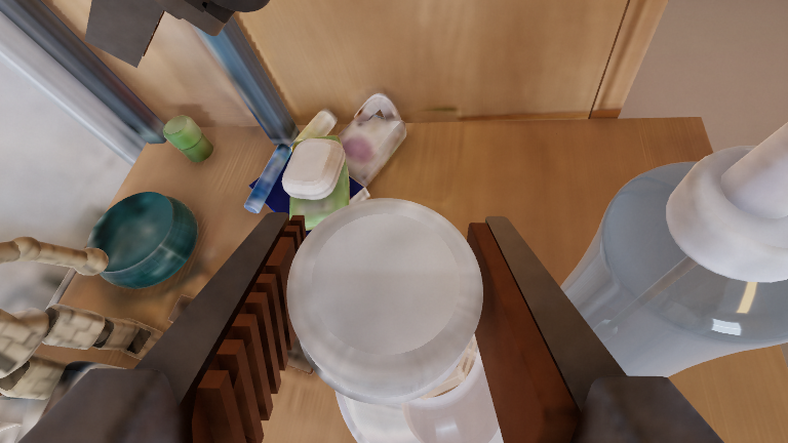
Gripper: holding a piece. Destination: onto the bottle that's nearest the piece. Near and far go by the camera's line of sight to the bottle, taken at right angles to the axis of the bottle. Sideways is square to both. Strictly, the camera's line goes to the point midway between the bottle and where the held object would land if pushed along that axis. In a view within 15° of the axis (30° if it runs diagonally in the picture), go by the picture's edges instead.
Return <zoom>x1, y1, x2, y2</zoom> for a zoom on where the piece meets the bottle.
<zoom>220, 133, 530, 443</zoom>
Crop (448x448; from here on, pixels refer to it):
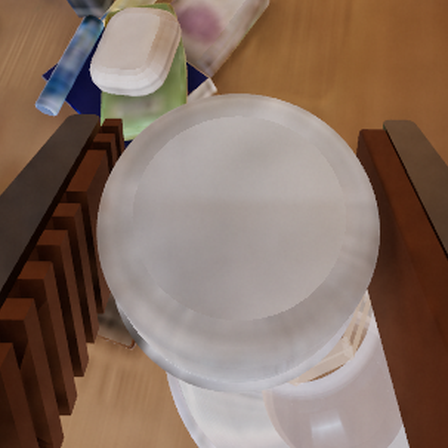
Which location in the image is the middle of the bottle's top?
(282, 280)
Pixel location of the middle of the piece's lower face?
(237, 256)
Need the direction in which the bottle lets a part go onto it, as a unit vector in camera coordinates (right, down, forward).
[0.18, 0.49, 0.85]
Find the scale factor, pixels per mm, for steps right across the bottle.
7.2
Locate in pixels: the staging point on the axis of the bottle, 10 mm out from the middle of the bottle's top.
(272, 259)
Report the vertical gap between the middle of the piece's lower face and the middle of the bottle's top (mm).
11.1 mm
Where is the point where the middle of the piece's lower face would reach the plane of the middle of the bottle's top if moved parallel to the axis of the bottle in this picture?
(253, 279)
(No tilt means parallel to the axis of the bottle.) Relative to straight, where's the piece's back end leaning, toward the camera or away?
It's leaning toward the camera.
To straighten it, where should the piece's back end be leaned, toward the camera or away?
It should be leaned away from the camera.
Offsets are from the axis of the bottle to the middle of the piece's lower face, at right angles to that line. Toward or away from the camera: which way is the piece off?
Away from the camera
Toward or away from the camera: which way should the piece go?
Toward the camera
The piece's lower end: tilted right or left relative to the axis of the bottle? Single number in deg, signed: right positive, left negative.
-10
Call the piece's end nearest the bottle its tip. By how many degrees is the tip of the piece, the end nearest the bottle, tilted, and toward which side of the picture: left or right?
10° to the left
